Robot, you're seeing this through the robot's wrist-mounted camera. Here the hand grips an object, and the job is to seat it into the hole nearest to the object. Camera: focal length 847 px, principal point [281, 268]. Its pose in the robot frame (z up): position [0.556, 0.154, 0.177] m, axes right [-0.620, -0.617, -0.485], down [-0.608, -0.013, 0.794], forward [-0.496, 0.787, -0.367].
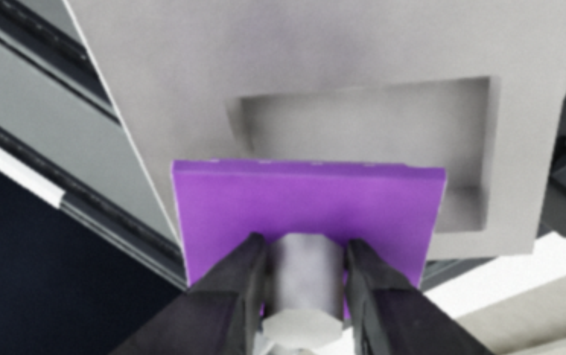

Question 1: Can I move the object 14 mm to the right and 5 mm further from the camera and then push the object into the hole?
Not yet. Swing the object's back end 3° further from the camera, pivoting on its leading end. Roll it 9° anticlockwise, as seen from its back end. Then make that move, and push it straight in.

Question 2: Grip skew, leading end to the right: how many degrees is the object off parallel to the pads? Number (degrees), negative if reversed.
0

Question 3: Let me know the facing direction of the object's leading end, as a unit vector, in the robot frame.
[0.21, 0.43, -0.88]

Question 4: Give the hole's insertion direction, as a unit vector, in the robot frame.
[0.25, 0.40, -0.88]

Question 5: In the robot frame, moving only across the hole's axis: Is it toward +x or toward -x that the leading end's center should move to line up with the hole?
-x
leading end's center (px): [305, 218]
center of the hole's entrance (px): [367, 171]
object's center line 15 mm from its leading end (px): [304, 275]
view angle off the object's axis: 53°
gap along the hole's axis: 16 mm
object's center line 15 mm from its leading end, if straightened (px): [304, 277]
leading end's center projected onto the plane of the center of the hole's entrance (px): [306, 159]
